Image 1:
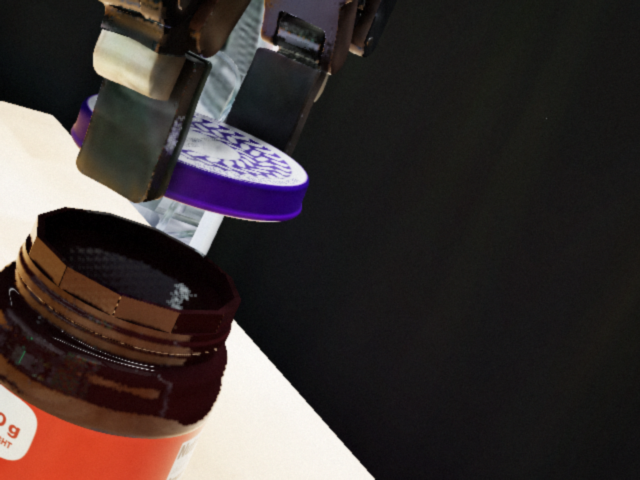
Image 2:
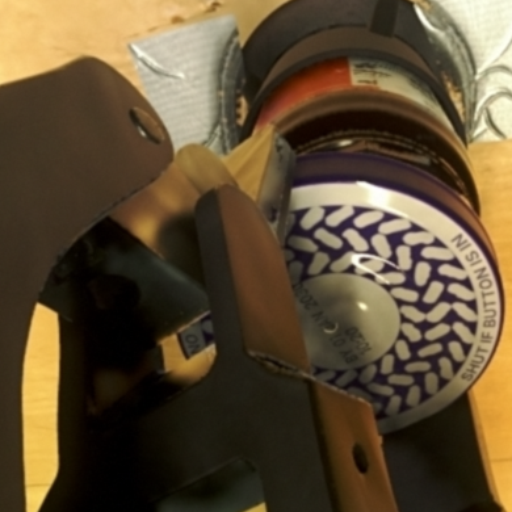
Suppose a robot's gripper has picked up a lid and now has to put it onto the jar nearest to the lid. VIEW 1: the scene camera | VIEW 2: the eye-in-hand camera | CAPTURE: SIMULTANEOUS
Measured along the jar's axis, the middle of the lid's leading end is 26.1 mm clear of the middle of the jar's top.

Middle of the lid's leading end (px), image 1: (188, 169)
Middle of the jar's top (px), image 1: (141, 258)
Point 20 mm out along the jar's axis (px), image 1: (169, 193)
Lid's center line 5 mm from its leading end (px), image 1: (194, 153)
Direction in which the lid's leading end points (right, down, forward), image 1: [-0.36, 0.89, 0.27]
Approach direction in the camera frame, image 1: [-0.42, 0.87, 0.25]
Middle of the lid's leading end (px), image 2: (339, 298)
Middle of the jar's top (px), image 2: (362, 263)
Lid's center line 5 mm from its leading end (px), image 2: (339, 313)
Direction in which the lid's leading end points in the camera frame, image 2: [0.00, -0.53, 0.85]
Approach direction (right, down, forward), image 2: [-0.02, -0.48, 0.88]
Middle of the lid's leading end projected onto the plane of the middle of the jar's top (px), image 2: (337, 241)
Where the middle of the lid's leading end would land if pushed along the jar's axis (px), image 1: (153, 252)
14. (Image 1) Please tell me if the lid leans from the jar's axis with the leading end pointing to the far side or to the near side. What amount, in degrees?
1° to the far side
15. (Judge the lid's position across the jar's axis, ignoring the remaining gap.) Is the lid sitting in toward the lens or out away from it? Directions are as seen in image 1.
out
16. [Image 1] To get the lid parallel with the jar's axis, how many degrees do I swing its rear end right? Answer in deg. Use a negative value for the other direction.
+4
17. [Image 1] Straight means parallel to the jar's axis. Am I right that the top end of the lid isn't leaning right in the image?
Yes
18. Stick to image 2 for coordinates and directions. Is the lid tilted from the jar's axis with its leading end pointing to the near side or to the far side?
Near side
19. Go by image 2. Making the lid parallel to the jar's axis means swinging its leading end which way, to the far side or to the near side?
Far side
